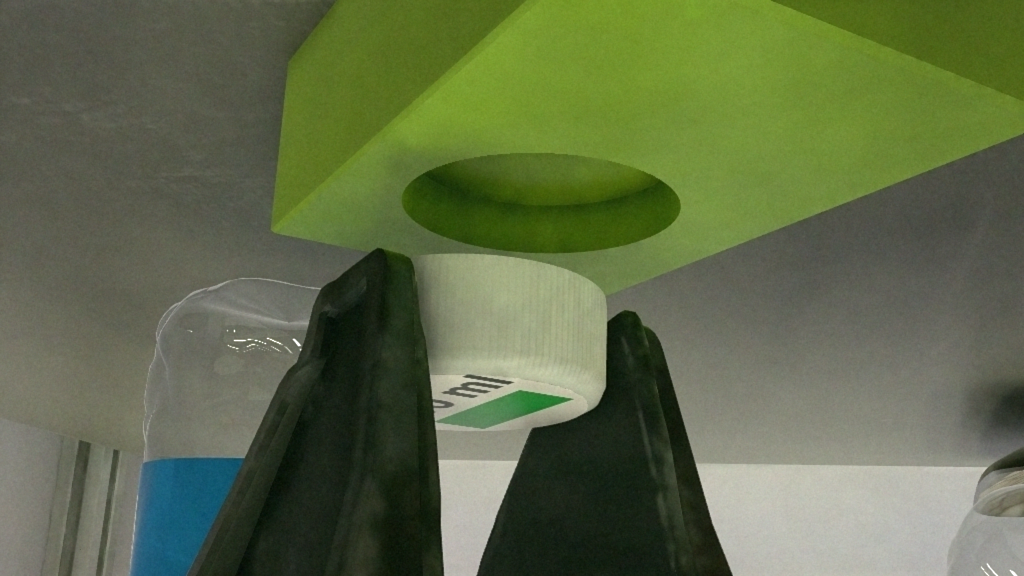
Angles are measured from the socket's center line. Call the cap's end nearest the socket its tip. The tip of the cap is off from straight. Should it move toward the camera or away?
toward
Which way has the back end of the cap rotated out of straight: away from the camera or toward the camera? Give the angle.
Toward the camera, 3°
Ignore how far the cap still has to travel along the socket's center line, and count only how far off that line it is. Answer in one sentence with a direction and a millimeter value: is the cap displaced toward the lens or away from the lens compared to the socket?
It is displaced 6.8 mm toward the lens.
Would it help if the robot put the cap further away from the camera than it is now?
Yes
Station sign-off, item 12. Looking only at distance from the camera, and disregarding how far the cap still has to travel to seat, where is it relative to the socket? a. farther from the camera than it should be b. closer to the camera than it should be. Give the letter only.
b
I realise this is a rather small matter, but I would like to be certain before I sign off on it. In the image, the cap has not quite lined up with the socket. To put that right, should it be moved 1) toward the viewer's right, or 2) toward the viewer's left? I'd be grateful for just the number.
1
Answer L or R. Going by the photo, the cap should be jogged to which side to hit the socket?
R
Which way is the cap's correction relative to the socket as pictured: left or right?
Right
